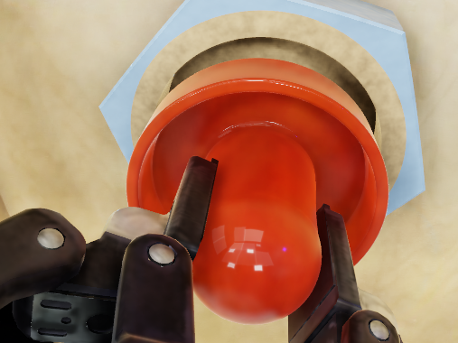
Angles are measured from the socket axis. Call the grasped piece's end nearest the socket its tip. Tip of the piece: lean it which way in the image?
Right

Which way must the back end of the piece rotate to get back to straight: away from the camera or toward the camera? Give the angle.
Away from the camera, 6°

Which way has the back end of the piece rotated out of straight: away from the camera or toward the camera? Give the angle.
Toward the camera, 6°

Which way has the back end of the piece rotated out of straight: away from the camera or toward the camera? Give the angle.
Toward the camera, 6°

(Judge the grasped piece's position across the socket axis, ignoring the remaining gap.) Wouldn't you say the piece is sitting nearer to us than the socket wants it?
No

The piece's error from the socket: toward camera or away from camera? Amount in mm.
Away from camera, 3 mm.

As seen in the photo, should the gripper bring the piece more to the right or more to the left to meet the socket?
It should bring it more to the right.
